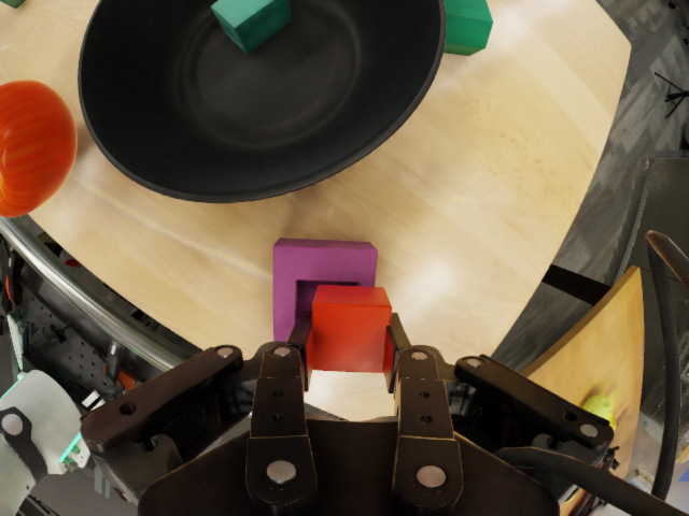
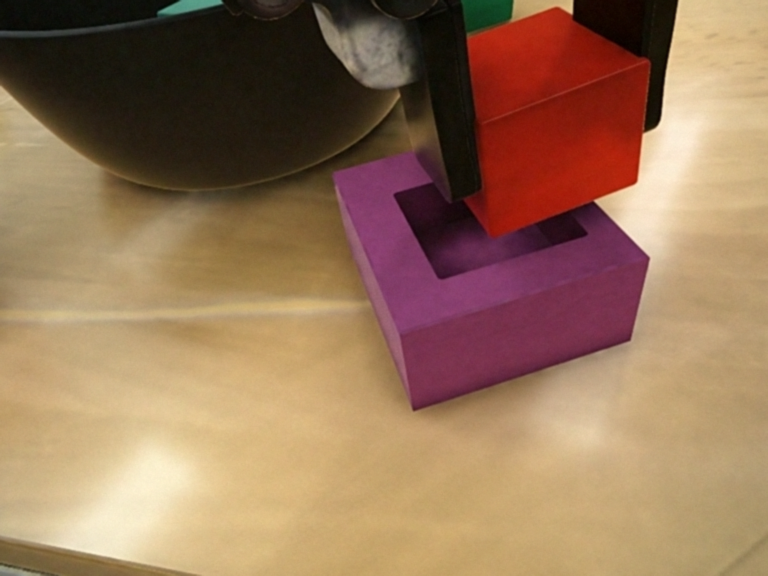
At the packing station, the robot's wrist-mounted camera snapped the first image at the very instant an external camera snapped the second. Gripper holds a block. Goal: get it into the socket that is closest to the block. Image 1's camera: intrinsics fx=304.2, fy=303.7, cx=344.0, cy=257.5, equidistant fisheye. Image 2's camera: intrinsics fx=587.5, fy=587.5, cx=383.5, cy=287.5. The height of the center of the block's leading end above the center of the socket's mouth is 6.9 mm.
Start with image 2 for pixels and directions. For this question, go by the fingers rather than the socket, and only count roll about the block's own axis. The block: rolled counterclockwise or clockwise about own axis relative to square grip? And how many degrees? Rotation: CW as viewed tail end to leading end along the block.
0°
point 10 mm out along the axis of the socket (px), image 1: [327, 319]
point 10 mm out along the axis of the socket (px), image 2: [482, 175]
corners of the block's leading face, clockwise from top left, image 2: [434, 161], [559, 115], [640, 185], [491, 241]

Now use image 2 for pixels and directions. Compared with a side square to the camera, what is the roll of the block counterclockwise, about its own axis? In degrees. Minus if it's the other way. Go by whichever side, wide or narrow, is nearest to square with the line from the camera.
25
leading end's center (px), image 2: [528, 172]

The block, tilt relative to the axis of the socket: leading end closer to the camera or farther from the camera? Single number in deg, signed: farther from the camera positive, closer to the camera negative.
2

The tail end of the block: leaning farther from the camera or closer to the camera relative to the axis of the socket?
closer
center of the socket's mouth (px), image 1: [327, 311]
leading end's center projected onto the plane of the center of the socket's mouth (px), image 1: [348, 311]
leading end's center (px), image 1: [349, 316]
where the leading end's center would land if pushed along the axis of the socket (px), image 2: [527, 197]
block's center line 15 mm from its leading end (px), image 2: [525, 112]
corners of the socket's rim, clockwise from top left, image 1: [295, 279], [361, 282], [356, 340], [294, 338]
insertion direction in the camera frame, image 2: [0.14, 0.71, 0.69]
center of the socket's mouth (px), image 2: [483, 212]

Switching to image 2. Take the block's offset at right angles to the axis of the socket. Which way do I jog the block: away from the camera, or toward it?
toward

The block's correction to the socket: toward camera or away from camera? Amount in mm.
Toward camera, 5.3 mm.

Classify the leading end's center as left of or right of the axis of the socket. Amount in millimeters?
9.9 mm right

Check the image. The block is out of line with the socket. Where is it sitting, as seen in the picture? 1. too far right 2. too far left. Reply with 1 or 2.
1

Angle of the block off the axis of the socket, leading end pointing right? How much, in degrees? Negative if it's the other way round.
4

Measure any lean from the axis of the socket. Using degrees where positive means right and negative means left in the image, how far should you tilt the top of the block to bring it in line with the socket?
4°
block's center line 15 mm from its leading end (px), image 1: [350, 328]
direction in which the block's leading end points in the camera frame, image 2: [0.21, 0.68, 0.70]

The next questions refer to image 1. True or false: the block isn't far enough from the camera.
False

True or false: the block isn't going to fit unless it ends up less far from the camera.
True

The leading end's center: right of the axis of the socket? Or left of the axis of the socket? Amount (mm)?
11.1 mm right

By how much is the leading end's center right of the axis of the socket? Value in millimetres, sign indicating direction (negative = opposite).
11.1
